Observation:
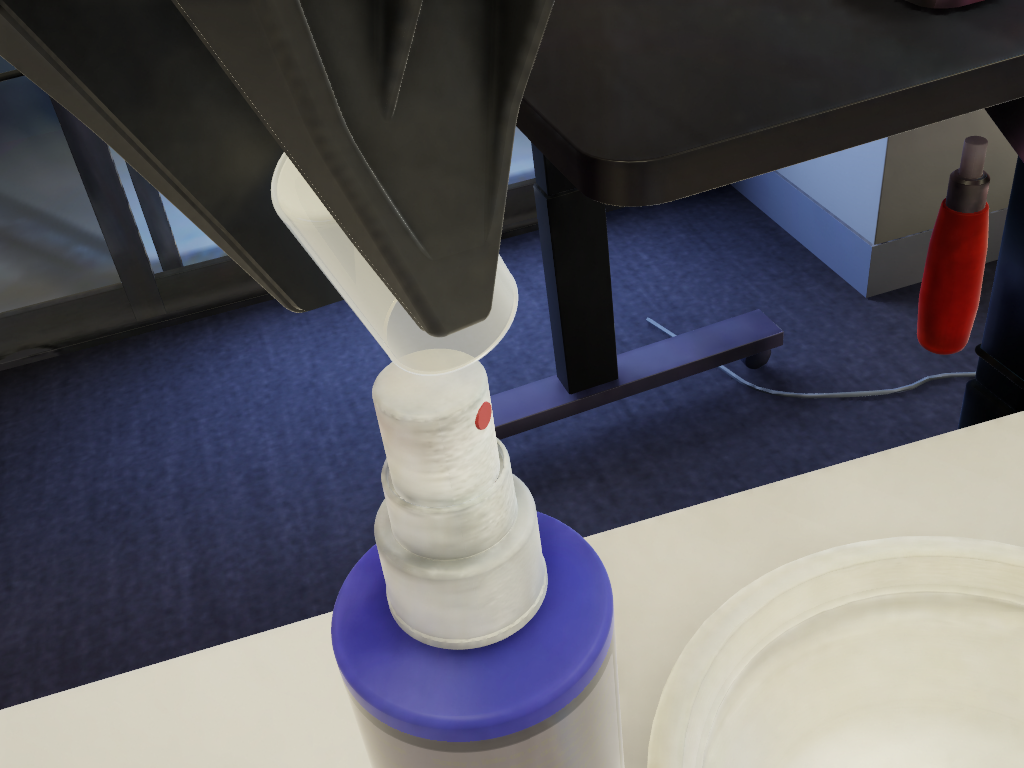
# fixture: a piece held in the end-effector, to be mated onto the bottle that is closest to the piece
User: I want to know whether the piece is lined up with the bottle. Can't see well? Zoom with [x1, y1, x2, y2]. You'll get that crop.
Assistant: [310, 180, 590, 460]
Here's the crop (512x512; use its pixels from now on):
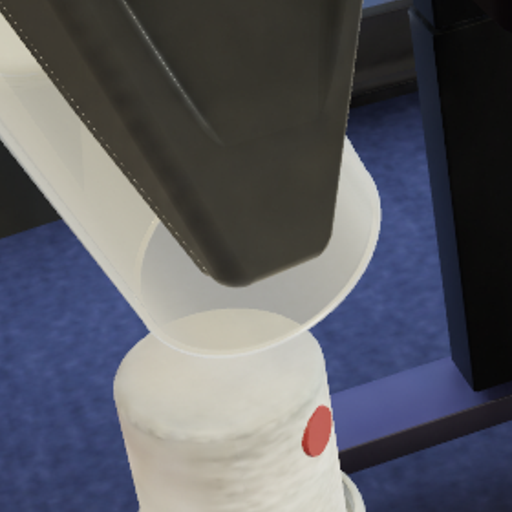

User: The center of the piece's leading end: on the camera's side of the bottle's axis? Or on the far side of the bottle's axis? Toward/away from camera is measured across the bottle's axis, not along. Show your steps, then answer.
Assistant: Bottom at (255, 246), bottle at (217, 365)
Gap along the axis ≈ 6.2 mm
Pushed straight on, it lands at (265, 306)
Its miss has a component of 49.0 px away from the camera
Scale that way ≈ 7.01 px/mm
Offset = 49.0 / 7.01 = 7.0 mm
So: Far side

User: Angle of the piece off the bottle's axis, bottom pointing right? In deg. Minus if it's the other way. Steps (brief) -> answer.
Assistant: Bottom at (255, 246)
10 mm back along its center line: (203, 171)
If it were straight, that would be at (236, 141)
The difference has a component of 37.8 px left
At about 12.7 px/mm, that's 37.8 / 12.7 = 3.0 mm
Its upper end leans asin(3.0 / 10) = 17° that way, so its bottom points right
So: 17

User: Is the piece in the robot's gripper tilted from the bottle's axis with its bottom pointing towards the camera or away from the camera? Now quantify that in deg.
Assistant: 14 degrees away
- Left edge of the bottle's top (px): (111, 385)
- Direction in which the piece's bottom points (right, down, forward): [0.36, 0.54, 0.77]
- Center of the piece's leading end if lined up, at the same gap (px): (204, 304)
